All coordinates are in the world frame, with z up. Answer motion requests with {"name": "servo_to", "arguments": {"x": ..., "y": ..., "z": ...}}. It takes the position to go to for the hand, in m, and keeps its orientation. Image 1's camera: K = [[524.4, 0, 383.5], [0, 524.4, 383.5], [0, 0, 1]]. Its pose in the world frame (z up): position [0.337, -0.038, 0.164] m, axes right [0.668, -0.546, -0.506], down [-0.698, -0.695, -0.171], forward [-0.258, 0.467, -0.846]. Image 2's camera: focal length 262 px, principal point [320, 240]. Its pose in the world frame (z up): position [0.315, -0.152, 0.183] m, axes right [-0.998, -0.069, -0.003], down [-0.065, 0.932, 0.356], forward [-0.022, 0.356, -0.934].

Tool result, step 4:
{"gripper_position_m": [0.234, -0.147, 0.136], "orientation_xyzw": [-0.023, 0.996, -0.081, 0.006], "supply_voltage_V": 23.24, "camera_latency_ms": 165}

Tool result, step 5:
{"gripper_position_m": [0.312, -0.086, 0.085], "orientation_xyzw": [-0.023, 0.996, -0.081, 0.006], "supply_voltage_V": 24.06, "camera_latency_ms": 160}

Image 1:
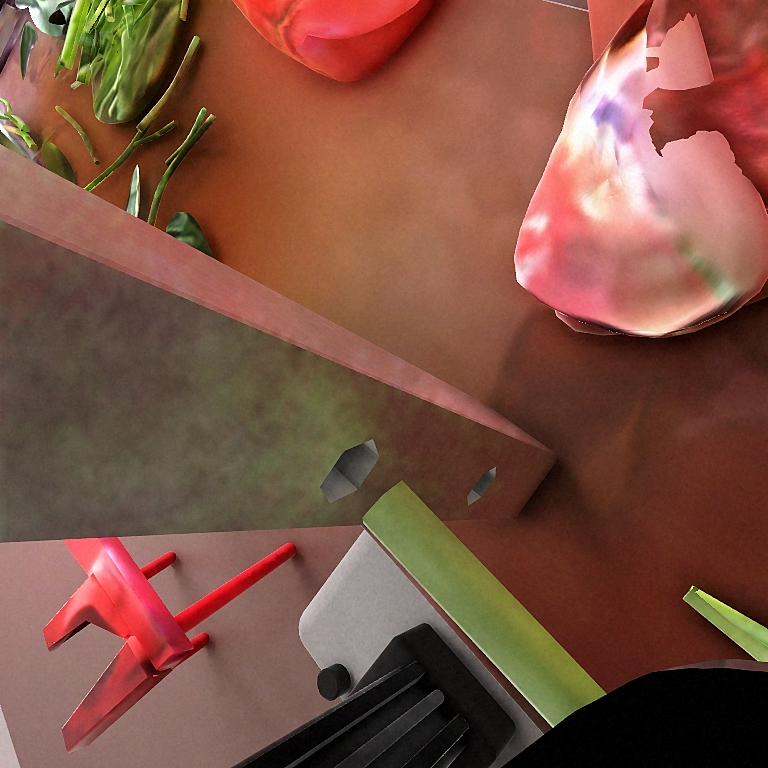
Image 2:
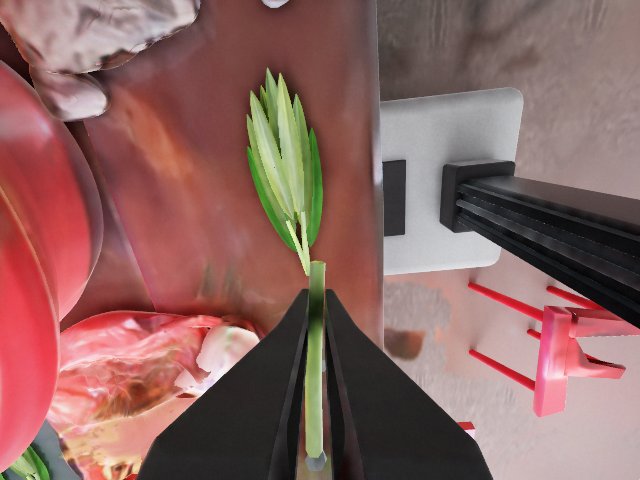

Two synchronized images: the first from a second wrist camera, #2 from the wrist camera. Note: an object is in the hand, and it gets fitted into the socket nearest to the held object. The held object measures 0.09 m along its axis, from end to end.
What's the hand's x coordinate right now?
0.312 m
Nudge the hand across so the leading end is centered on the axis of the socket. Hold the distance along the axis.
{"name": "servo_to", "arguments": {"x": 0.312, "y": -0.086, "z": 0.085}}
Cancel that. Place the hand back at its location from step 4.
{"name": "servo_to", "arguments": {"x": 0.234, "y": -0.147, "z": 0.136}}
